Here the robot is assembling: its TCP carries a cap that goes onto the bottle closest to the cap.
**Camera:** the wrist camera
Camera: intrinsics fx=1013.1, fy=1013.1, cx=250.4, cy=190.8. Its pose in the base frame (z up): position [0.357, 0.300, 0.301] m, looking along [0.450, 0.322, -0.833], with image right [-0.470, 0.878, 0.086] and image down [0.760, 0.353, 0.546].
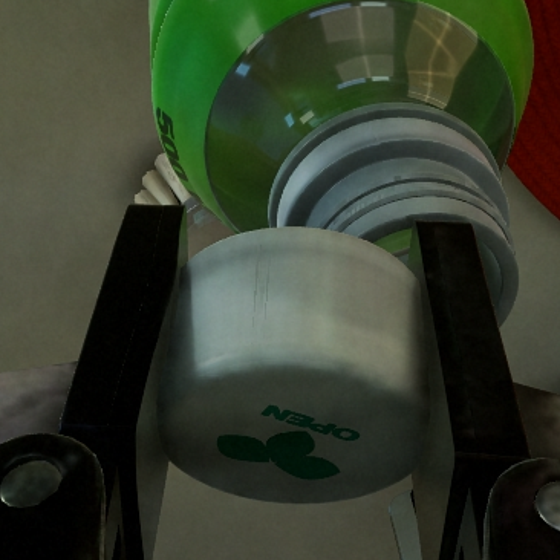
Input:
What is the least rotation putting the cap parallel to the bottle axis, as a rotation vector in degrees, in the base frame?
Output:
[-1, -15, 0]
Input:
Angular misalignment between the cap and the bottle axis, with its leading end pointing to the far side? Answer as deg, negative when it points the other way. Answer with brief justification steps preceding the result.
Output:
Leading end at (296, 307)
10 mm back along its center line: (294, 382)
If it were straight, that would be at (307, 368)
The difference has a component of 12.7 px to the far side
At about 6.87 px/mm, that's 12.7 / 6.87 = 1.8 mm
Its tail end leans asin(1.8 / 10) = 10° that way, so its leading end points to the near side
So: -10
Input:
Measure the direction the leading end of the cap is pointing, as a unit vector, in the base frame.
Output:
[-0.27, 0.01, -0.96]
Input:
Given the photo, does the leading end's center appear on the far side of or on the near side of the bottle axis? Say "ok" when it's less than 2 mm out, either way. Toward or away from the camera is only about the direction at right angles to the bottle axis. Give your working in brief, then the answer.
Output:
Leading end at (296, 307), bottle at (418, 297)
Gap along the axis ≈ 5.8 mm
Pushed straight on, it lands at (290, 276)
Its miss has a component of 53.1 px to the near side
Scale that way ≈ 6.38 px/mm
Offset = 53.1 / 6.38 = 8.3 mm
So: Near side
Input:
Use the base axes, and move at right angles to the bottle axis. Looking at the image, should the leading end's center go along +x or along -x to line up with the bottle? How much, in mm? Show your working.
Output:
Move right ≈ 14.2 mm, along [-0.69, 0.73, 0.00]
Move to the far side ≈ 8.3 mm, along [0.73, 0.69, 0.00]
x: 14.2 × -0.69 + 8.3 × 0.73 = -3.7 mm
So: -x, 3.7 mm
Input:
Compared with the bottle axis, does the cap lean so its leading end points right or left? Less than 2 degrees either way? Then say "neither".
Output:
Right
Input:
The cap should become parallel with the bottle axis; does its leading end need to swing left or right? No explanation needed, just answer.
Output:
Left
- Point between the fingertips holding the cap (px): (297, 278)
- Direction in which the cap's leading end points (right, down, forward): [0.05, -0.72, 0.69]
